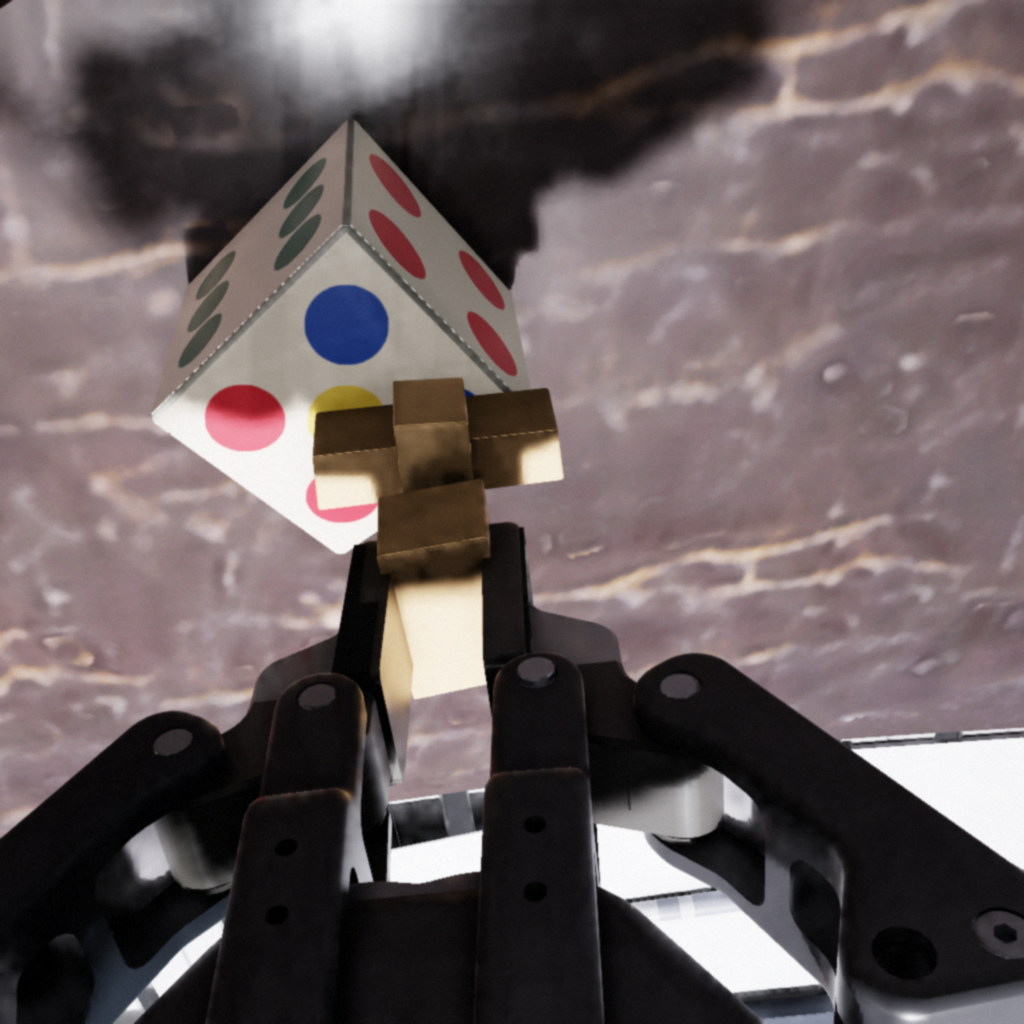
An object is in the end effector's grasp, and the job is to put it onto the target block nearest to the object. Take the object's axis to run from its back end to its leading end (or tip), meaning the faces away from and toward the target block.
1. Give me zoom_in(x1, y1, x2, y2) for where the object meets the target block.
zoom_in(240, 350, 620, 730)
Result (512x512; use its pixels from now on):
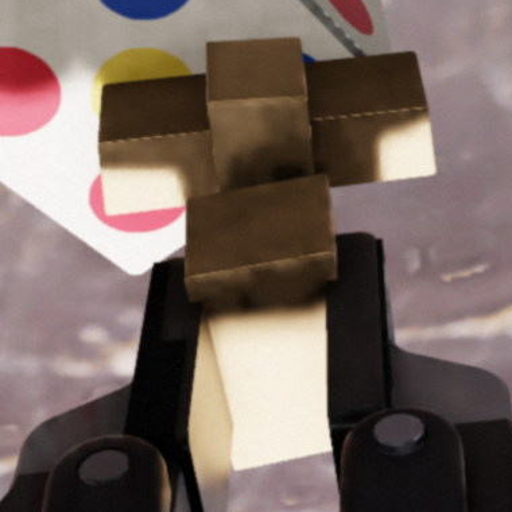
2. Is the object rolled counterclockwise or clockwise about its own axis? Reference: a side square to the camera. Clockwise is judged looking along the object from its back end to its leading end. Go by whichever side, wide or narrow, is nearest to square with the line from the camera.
counterclockwise
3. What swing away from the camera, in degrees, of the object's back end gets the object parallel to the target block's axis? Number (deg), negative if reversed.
-3
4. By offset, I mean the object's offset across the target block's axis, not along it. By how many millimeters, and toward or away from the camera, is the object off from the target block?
4.8 mm away from the camera.
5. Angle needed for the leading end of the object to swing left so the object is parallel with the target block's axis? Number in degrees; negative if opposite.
+1
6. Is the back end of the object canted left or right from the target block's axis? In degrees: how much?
left, 1 degree
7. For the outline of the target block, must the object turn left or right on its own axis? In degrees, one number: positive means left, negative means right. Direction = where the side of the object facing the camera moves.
-4
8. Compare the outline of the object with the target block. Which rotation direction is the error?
Counterclockwise
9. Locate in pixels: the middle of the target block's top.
(272, 230)
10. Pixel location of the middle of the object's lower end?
(276, 286)
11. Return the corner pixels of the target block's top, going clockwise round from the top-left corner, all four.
(203, 104), (309, 93), (332, 341), (239, 351)
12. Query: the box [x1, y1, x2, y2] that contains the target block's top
[203, 93, 332, 351]
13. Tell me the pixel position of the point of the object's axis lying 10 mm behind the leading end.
(279, 342)
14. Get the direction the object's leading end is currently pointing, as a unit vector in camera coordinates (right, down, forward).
[-0.08, -0.66, 0.74]
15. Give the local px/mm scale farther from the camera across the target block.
5.9
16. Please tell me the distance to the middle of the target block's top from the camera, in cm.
20.0 cm
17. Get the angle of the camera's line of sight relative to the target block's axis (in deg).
39 degrees
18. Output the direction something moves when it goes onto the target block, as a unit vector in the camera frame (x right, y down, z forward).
[-0.10, -0.62, 0.78]
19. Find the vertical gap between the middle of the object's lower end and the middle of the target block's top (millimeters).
5.8 mm
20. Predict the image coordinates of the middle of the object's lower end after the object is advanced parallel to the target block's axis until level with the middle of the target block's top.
(274, 258)
